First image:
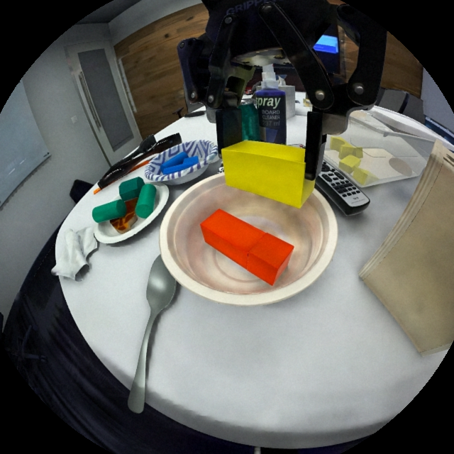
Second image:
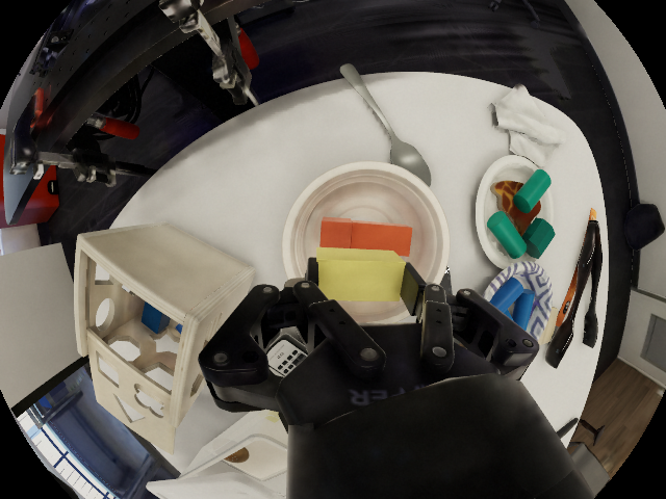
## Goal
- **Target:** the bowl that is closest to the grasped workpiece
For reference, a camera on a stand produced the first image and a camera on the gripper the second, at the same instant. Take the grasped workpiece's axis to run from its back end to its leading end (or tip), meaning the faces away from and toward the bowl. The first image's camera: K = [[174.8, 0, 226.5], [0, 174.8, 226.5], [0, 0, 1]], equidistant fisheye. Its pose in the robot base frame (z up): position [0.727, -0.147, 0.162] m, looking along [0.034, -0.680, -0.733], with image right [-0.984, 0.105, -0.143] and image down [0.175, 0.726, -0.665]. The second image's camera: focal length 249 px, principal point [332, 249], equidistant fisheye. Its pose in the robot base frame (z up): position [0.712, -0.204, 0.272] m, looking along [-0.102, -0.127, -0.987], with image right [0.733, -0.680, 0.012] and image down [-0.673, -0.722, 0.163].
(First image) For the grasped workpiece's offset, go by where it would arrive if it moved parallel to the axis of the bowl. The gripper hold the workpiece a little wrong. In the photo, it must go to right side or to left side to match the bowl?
Left side
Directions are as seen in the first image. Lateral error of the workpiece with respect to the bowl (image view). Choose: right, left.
Right
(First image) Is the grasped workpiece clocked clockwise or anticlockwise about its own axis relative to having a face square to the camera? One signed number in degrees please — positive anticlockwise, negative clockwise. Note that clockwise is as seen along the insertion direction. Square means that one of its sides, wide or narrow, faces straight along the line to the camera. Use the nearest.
-29
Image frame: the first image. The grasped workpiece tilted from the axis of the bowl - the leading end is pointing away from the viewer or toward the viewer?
toward
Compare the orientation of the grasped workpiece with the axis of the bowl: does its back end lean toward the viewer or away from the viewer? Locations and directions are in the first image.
away
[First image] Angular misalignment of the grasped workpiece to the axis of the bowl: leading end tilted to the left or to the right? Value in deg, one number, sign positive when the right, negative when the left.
0
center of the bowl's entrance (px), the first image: [246, 213]
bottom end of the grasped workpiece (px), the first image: [269, 187]
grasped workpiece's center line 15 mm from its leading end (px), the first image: [269, 167]
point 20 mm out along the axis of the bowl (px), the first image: [244, 194]
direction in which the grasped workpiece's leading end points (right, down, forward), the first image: [0.12, 0.76, 0.64]
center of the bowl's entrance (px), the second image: [370, 249]
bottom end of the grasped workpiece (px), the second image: [354, 266]
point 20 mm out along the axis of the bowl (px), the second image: [374, 253]
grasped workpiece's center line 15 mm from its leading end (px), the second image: [357, 274]
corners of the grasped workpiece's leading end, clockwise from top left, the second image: [316, 246], [393, 250], [388, 284], [314, 282]
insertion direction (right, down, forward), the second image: [-0.01, -0.16, 0.99]
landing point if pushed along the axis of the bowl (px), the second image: [351, 259]
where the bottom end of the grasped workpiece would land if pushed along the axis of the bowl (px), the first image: [268, 213]
